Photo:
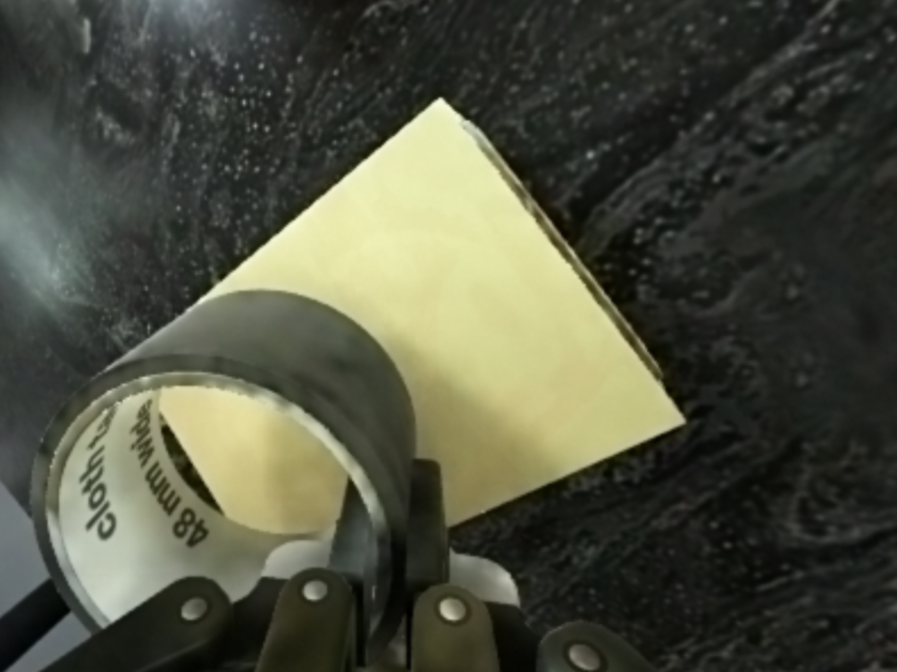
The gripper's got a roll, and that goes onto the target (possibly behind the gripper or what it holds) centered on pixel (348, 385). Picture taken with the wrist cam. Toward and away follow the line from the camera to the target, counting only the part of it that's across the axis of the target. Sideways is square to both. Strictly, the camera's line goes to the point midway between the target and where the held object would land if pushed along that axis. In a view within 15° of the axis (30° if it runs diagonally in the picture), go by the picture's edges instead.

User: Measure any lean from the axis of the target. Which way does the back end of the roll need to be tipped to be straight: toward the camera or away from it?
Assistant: The back end needs to be tipped away from the camera.
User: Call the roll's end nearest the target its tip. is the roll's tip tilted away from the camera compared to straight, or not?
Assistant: yes
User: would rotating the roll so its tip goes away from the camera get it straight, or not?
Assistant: no
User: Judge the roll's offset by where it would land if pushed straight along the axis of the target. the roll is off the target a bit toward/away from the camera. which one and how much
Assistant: away, 16.6 mm
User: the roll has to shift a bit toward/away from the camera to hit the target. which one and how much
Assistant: toward, 16.6 mm
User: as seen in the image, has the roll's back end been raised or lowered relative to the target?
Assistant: it's been lowered.
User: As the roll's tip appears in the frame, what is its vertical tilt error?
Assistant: Tip tilted up
